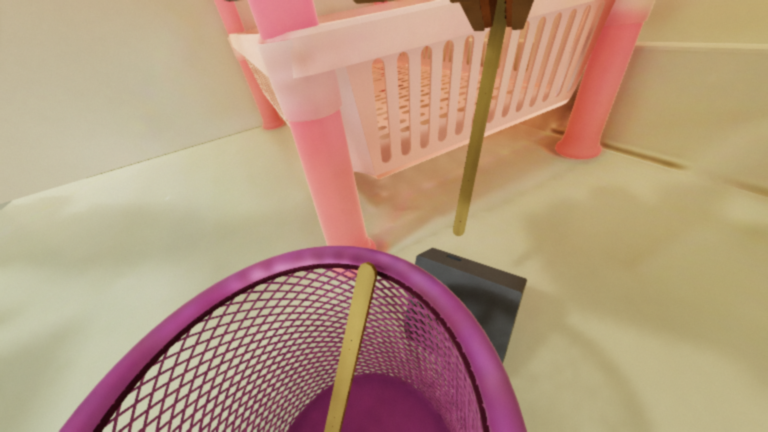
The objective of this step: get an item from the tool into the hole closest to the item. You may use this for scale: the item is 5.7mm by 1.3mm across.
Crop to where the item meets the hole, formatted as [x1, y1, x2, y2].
[400, 170, 510, 280]
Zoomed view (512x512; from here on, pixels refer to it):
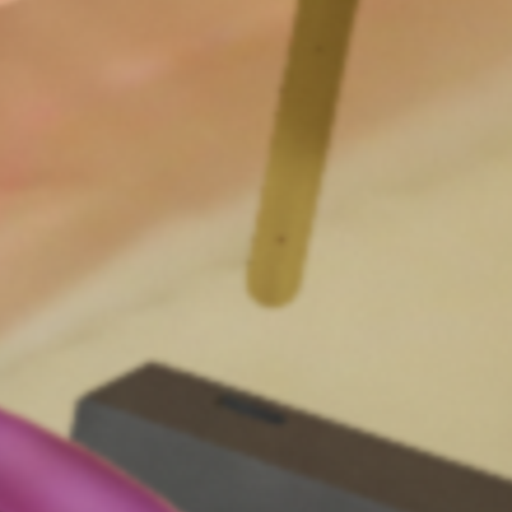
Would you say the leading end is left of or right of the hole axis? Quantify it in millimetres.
Left, 1 mm
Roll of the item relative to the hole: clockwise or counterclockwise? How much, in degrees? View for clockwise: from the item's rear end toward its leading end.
Can't tell exactly from this view: somewhere between 16° counterclockwise and 56° counterclockwise. I'd look again from closer, or from another side.
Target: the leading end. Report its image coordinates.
(268, 305)
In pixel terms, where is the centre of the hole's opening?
(250, 410)
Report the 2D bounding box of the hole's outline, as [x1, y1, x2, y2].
[211, 395, 289, 425]
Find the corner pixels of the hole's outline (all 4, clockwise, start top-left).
(211, 402), (222, 395), (289, 417), (279, 425)
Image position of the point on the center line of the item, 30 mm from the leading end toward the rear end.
(320, 36)
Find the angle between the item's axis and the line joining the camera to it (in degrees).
69°
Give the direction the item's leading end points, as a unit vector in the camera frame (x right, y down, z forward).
[-0.09, 0.94, 0.33]
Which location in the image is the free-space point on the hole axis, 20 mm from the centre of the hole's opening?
(287, 238)
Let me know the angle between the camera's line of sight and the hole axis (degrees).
71°
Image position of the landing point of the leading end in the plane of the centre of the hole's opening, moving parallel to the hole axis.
(245, 408)
